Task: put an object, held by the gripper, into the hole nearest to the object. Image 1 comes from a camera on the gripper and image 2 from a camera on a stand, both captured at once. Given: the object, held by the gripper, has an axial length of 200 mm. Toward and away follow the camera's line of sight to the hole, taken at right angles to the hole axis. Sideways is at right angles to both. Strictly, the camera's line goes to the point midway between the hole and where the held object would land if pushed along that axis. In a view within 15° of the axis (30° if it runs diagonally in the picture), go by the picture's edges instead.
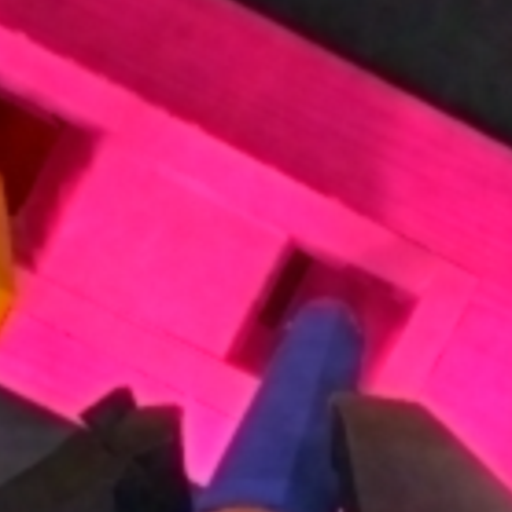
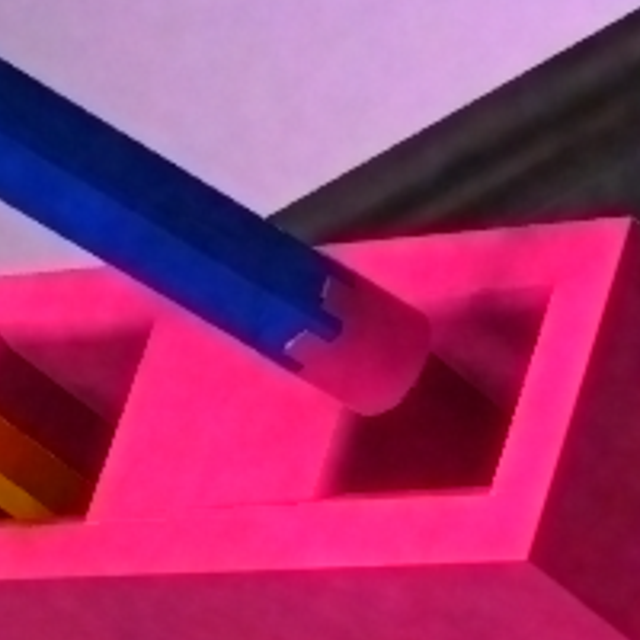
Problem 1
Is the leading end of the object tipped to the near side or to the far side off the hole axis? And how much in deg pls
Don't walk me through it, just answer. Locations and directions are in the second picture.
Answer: 7 degrees to the near side
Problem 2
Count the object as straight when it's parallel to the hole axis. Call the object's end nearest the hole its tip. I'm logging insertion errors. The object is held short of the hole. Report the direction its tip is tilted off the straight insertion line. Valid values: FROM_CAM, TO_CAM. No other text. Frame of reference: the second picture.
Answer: TO_CAM
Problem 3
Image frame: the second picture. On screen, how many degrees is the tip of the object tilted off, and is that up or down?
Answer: 7°, up
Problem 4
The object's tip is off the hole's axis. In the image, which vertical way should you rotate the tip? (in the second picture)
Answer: Down
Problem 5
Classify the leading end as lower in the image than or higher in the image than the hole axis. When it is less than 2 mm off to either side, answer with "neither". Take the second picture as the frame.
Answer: neither
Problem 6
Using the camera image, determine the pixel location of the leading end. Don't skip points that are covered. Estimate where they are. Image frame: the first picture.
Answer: [325, 334]
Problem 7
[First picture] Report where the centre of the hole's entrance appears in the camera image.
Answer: [321, 329]
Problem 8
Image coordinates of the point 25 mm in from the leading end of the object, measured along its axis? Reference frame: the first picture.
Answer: [320, 351]
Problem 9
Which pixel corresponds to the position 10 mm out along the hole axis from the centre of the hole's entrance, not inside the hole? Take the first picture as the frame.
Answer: [331, 339]
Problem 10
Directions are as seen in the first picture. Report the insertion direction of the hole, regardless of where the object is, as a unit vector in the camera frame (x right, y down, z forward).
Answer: [-0.09, -0.14, 0.99]
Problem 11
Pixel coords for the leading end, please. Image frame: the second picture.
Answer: [397, 366]
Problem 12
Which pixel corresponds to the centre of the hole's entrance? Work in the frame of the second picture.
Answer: [432, 393]
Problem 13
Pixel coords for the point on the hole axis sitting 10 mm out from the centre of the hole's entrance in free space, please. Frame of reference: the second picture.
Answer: [364, 338]
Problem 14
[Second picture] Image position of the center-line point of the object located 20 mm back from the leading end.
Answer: [228, 265]
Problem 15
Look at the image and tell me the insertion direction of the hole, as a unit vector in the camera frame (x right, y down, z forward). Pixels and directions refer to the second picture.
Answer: [0.60, 0.51, 0.62]
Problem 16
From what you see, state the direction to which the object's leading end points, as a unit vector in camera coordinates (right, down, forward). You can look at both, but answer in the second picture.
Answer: [0.72, 0.46, 0.52]
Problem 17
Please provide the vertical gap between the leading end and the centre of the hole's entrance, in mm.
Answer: 5
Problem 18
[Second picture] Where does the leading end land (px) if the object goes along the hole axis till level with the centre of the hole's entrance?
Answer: [431, 394]
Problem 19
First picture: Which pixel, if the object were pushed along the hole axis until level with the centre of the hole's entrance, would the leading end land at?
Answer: [320, 329]
